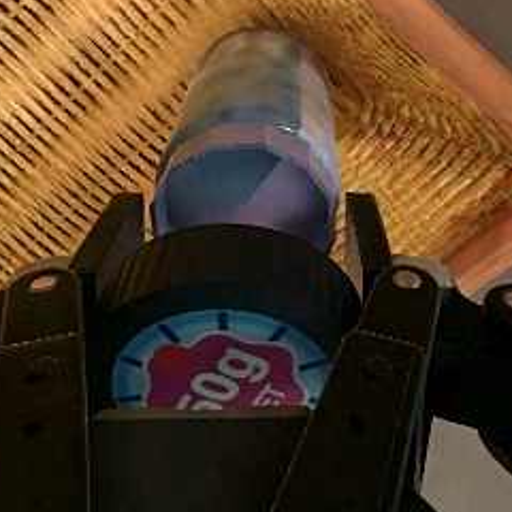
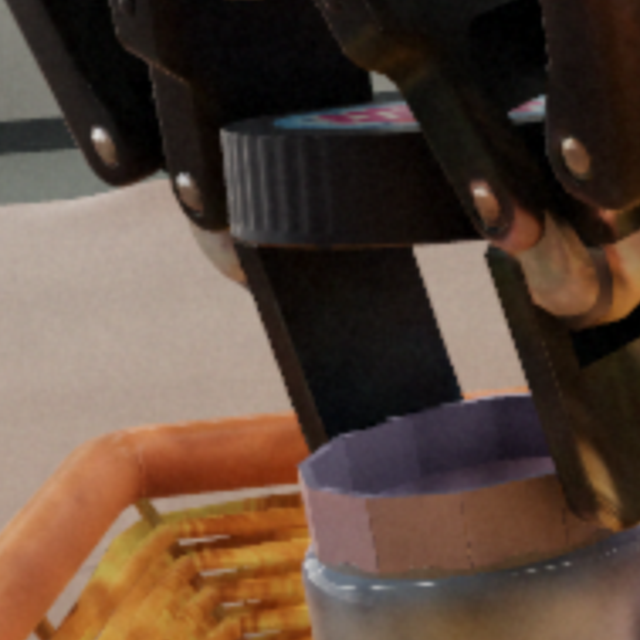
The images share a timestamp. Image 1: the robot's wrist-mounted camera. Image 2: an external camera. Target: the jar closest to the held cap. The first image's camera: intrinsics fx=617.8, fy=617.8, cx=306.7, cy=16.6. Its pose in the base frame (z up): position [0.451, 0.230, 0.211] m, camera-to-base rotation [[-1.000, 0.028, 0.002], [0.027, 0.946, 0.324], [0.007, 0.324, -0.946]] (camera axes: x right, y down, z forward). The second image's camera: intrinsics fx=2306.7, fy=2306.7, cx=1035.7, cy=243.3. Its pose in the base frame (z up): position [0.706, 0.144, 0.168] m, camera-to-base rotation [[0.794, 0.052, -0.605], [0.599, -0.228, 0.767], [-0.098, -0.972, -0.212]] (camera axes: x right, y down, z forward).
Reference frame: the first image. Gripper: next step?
Swing the held cap's tail end 5 deg toward the viewer, pivoting on its leading end. Shift the held cap 0.5 mm toward the viewer. Then guide it straight on.
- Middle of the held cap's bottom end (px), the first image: [231, 324]
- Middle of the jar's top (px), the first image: [243, 225]
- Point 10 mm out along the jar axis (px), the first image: [239, 253]
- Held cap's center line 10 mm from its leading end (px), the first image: [226, 372]
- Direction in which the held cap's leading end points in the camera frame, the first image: [-0.01, -0.40, 0.92]
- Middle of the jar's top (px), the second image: [476, 439]
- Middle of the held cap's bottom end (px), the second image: [444, 217]
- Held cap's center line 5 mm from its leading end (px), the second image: [441, 178]
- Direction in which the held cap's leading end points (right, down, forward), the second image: [0.05, 0.99, 0.15]
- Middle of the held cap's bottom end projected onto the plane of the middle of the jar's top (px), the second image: [479, 438]
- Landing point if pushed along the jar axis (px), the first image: [245, 227]
